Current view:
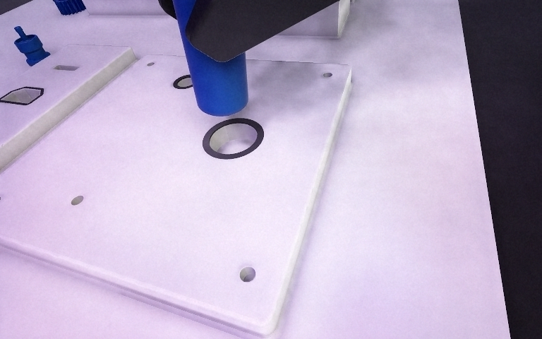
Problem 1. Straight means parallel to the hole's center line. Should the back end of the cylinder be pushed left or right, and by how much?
Left, 5.4°
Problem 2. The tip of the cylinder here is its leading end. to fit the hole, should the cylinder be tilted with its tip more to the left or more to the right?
right
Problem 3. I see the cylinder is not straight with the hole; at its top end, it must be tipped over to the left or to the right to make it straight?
It must be tipped to the left.
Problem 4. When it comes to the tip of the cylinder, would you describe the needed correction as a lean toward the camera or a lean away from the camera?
Toward
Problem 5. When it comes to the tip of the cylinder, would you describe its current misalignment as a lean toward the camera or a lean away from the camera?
Away
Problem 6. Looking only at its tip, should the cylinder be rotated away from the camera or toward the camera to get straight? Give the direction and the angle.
Toward the camera, 7.0°
